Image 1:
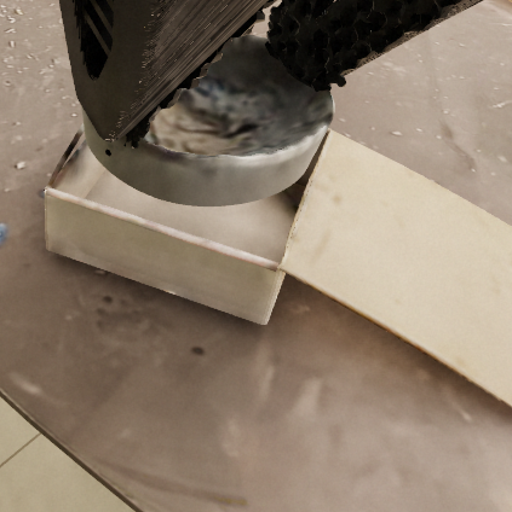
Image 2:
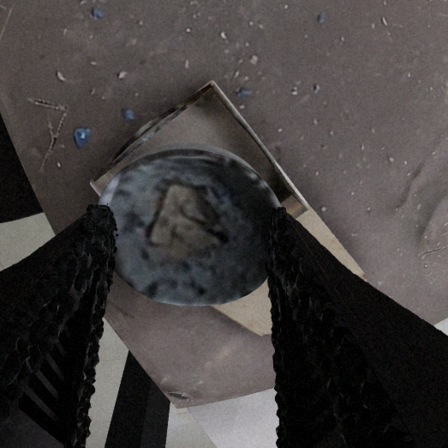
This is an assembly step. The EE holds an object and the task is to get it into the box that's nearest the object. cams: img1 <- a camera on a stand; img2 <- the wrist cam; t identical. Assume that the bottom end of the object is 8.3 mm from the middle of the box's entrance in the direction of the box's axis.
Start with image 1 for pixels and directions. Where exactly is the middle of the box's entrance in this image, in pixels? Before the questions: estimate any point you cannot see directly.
(196, 160)

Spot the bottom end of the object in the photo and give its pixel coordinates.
(195, 139)

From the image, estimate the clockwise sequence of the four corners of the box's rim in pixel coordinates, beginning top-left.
(133, 81), (331, 132), (279, 263), (47, 190)

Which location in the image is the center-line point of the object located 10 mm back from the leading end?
(202, 100)

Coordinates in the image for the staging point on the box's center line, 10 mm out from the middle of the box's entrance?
(202, 123)

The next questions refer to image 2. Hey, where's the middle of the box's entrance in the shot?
(200, 199)

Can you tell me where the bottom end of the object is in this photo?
(190, 217)

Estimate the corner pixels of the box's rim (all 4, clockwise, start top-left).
(91, 183), (212, 87), (308, 211), (190, 289)

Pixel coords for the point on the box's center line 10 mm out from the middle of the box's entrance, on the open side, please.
(200, 213)

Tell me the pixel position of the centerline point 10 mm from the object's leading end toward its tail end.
(188, 234)

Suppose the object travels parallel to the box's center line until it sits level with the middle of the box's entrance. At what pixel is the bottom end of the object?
(191, 206)

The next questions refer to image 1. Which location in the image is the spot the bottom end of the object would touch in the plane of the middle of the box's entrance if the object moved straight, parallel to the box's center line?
(191, 169)

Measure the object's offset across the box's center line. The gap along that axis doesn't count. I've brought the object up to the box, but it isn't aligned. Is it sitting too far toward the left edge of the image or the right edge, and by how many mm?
The left edge, 0.9 mm

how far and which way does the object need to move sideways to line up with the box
0.9 mm right

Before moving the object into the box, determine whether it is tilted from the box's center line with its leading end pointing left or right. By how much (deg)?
1.1 deg left

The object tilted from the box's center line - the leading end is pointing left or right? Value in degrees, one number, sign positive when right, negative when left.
-1.1

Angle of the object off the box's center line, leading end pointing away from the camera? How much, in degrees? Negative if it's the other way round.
0.4

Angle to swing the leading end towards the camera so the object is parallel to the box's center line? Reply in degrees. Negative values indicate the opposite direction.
0.4

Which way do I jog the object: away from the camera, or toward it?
away

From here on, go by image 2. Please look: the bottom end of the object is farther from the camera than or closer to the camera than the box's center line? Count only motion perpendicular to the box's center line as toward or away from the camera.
Farther
